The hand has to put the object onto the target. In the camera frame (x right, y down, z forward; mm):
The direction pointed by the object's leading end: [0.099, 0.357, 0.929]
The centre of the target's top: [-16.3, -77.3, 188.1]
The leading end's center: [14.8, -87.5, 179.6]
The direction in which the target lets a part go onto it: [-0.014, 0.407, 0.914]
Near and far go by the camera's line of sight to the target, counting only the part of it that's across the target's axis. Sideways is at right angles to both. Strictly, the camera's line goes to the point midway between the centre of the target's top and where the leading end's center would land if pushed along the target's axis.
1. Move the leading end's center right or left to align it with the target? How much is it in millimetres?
31 mm left

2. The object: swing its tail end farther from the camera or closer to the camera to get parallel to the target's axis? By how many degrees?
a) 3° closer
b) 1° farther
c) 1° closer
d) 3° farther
d

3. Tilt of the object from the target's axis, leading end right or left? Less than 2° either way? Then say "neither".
Right

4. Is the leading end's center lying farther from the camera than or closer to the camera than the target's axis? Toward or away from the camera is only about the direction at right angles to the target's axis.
Farther
